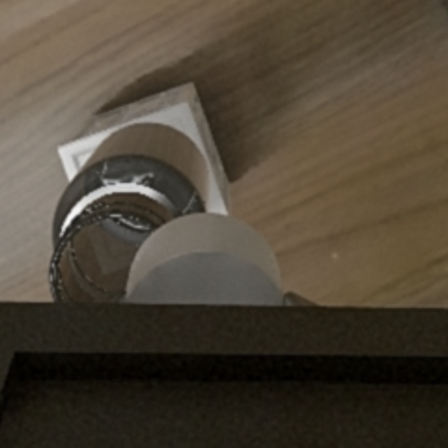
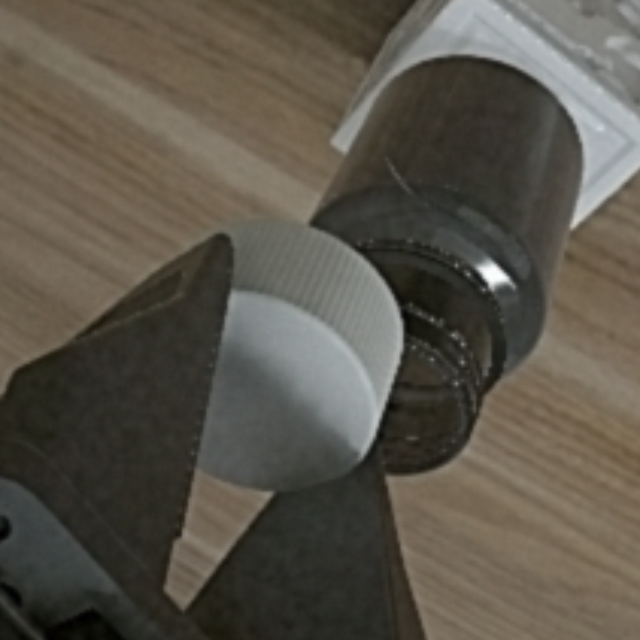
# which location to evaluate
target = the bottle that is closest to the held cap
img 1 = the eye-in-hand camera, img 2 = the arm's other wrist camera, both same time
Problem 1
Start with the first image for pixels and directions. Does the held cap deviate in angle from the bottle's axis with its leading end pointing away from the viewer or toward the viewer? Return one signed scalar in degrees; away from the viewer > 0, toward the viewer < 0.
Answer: -5
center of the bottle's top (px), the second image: (372, 407)
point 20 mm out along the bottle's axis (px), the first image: (99, 318)
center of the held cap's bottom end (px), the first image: (204, 284)

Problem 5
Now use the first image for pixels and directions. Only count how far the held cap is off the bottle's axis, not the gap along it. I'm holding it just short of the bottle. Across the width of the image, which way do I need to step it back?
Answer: To the left.

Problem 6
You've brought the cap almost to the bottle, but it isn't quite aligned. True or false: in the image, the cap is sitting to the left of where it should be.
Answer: False
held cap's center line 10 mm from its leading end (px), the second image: (264, 362)
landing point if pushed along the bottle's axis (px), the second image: (291, 304)
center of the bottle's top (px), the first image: (114, 276)
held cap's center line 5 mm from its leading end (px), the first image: (204, 296)
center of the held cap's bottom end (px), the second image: (282, 321)

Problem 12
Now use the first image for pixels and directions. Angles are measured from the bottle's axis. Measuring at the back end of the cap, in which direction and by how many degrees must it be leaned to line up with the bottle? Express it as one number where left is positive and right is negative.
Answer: +2°
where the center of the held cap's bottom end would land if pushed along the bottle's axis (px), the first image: (205, 276)

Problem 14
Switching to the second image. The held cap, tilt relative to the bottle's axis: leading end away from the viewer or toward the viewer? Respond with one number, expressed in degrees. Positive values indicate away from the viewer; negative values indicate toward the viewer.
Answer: 5

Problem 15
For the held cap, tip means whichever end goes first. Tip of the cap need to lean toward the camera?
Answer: Yes

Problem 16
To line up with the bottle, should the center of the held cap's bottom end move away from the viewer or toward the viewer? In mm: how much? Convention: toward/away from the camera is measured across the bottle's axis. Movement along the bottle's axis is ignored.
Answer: 13.4 mm away

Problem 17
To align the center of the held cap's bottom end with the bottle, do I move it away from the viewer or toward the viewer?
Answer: away
